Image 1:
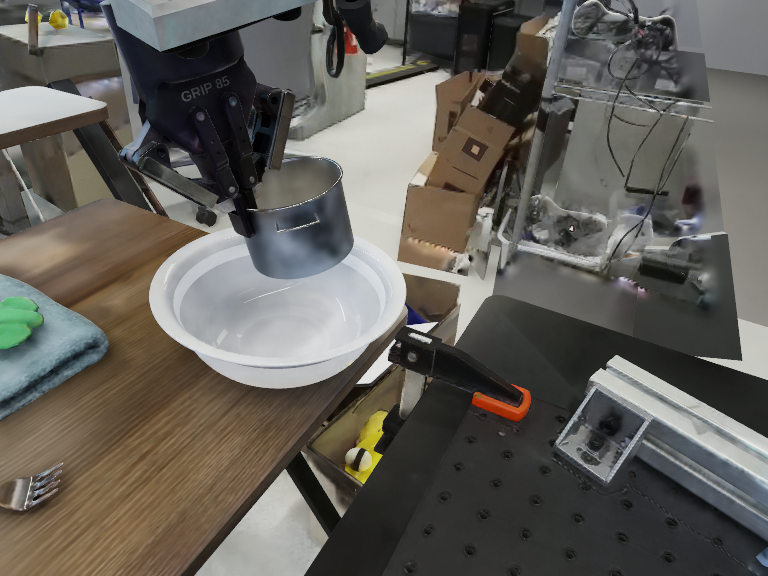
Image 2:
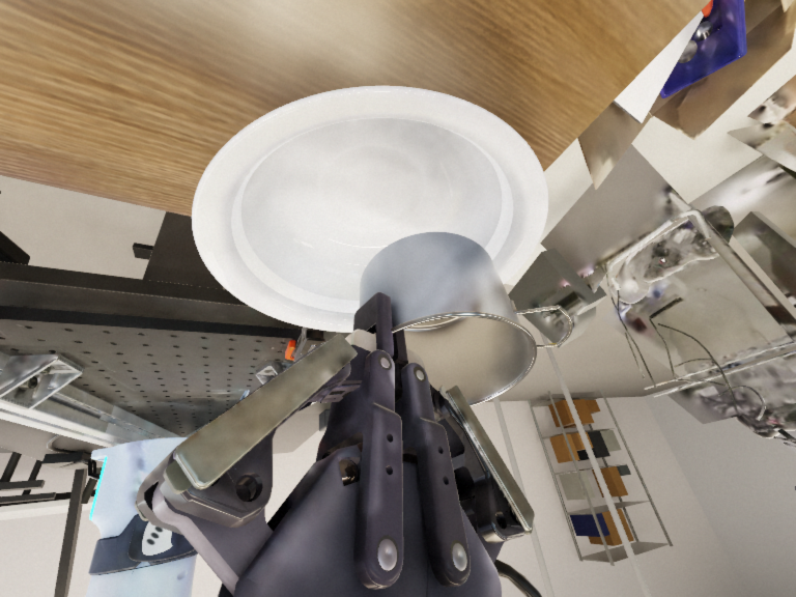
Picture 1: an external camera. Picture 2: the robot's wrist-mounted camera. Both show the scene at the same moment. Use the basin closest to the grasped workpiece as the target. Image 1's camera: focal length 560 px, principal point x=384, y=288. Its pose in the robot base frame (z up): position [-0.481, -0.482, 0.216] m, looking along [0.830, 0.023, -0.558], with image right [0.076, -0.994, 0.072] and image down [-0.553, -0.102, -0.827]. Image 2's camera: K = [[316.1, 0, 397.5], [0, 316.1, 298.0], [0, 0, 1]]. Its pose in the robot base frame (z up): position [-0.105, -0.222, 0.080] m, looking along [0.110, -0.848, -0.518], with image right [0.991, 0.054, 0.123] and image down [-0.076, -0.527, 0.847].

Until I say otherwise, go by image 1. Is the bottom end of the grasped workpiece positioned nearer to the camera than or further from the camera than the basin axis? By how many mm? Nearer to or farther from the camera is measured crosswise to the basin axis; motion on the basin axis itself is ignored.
Further, 29.1 mm

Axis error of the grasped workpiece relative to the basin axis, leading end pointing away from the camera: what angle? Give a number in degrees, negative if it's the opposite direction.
0

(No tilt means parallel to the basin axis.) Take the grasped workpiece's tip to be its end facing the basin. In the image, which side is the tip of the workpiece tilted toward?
Right

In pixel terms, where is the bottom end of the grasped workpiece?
x=303, y=249

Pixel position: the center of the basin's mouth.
x=284, y=282

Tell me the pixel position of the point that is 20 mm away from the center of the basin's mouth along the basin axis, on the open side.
x=284, y=262

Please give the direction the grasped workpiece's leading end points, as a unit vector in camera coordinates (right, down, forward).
[0.15, 0.80, 0.58]

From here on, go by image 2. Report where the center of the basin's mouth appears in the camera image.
x=377, y=264

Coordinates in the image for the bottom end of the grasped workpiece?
x=427, y=287

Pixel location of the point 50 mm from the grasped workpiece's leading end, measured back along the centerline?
x=439, y=348

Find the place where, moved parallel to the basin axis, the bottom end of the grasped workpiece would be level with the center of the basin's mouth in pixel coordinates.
x=423, y=270

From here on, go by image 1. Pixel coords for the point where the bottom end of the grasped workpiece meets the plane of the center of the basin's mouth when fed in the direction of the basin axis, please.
x=303, y=263

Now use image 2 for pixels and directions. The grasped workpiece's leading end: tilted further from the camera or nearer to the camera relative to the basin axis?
Further

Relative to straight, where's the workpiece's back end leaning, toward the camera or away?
It's leaning toward the camera.
